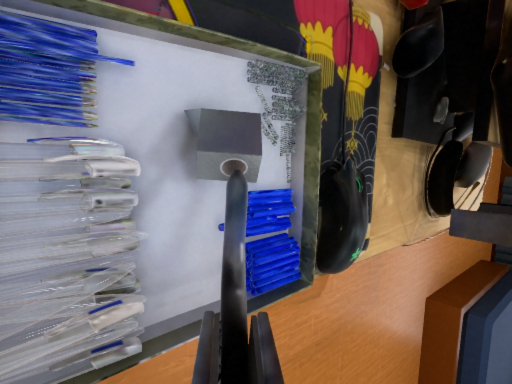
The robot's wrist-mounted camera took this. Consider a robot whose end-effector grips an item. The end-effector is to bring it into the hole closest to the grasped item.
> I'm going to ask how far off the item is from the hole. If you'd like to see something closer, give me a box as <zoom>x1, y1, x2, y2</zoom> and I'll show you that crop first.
<zoom>160, 110, 300, 250</zoom>
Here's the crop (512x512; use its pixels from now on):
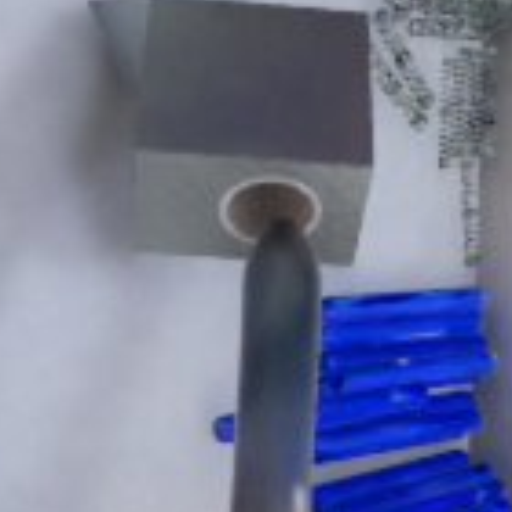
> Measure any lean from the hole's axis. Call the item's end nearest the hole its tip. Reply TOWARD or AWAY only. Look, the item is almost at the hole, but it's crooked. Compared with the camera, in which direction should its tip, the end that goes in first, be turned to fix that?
TOWARD
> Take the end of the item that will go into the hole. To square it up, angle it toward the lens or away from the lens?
Toward the lens
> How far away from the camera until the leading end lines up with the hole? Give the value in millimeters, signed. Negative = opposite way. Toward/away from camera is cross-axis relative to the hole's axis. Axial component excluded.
7
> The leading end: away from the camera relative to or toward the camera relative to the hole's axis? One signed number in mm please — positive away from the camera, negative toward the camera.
-7
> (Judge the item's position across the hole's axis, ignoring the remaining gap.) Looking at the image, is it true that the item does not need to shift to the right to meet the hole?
Yes
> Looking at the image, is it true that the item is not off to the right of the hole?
No
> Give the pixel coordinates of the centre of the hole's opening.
[270, 212]
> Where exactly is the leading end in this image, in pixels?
[282, 228]
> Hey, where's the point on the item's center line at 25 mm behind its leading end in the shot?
[279, 341]
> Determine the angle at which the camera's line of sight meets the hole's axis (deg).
50
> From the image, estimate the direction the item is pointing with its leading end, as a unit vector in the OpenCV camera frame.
[-0.02, -0.74, 0.67]
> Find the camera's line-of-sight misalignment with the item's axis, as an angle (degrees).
45
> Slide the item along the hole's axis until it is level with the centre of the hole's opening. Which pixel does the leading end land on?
[283, 187]
